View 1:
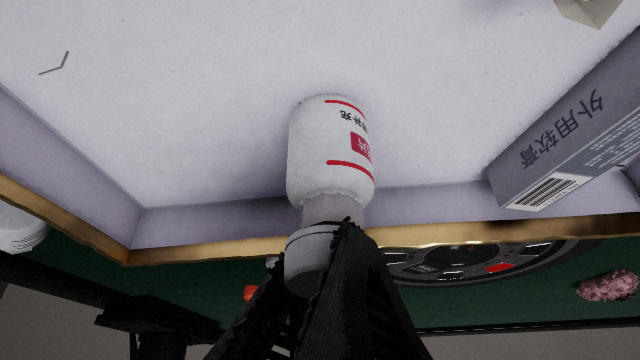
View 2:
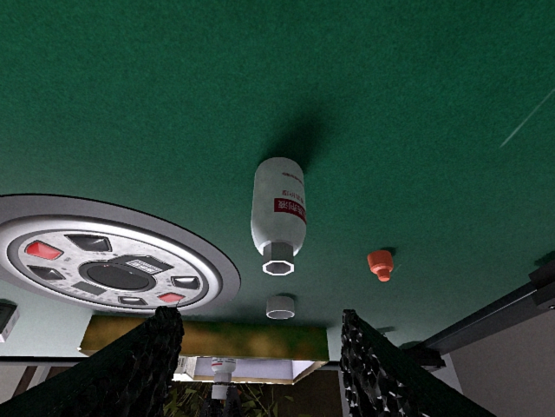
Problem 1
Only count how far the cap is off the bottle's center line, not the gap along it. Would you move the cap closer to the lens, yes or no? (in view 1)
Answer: Yes
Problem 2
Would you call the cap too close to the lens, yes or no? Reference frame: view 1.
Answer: No
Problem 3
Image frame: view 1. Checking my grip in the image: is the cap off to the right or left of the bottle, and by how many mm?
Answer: Left, 2.6 mm
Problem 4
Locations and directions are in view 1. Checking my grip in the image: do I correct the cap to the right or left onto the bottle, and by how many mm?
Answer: Right, 2.6 mm
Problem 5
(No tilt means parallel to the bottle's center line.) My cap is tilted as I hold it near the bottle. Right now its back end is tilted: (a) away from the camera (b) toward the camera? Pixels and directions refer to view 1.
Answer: b
